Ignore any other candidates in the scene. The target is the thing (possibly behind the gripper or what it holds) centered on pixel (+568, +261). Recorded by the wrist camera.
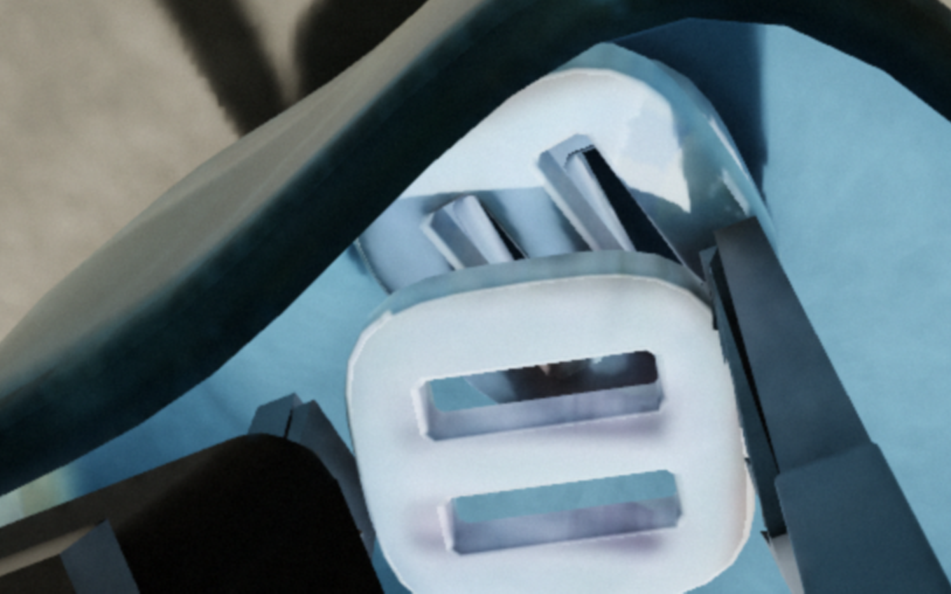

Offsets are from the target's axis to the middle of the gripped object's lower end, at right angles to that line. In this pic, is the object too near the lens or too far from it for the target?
Too far
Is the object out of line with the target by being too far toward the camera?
No
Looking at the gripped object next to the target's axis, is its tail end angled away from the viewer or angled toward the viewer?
Toward
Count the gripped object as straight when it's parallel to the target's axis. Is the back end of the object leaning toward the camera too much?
Yes
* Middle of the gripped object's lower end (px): (554, 426)
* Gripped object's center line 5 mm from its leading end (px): (552, 450)
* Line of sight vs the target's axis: 35°
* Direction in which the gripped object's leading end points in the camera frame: [0.01, -0.29, 0.96]
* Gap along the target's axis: 0.0058 m
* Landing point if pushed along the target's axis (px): (558, 389)
